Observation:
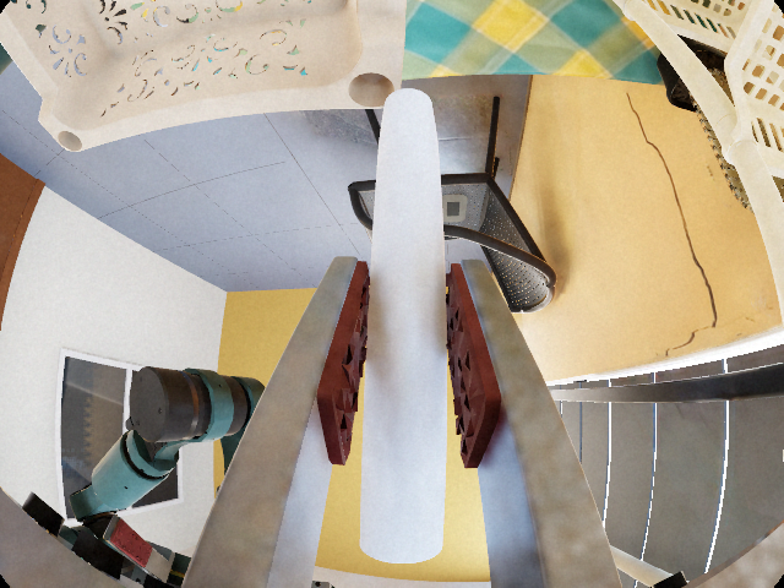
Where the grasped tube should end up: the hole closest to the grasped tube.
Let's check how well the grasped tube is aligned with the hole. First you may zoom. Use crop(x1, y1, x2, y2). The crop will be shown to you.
crop(260, 20, 510, 270)
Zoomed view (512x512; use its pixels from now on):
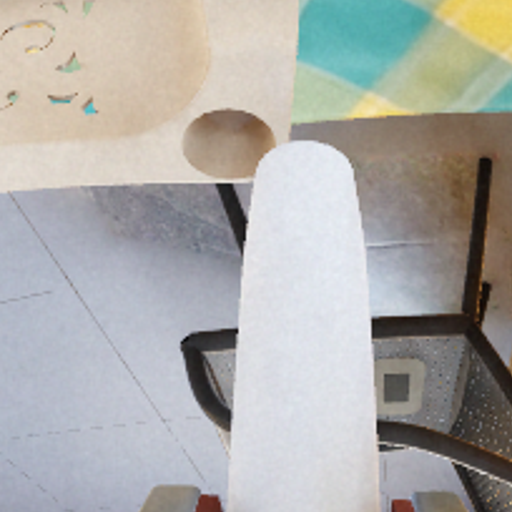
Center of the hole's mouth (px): (228, 145)
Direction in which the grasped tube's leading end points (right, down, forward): [0.03, -0.95, 0.30]
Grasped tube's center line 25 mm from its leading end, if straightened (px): (305, 294)
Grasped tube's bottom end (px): (304, 176)
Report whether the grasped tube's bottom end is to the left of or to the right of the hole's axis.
Right
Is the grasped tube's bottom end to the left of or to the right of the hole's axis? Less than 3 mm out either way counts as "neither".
Right
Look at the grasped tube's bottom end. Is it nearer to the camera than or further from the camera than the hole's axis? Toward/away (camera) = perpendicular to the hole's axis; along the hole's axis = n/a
Nearer
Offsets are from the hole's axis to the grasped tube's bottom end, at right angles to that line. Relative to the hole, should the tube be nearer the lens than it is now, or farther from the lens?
Farther
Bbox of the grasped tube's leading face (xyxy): [255, 139, 353, 210]
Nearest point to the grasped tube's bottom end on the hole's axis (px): (223, 194)
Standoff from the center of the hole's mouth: 13.6 mm
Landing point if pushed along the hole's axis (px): (303, 127)
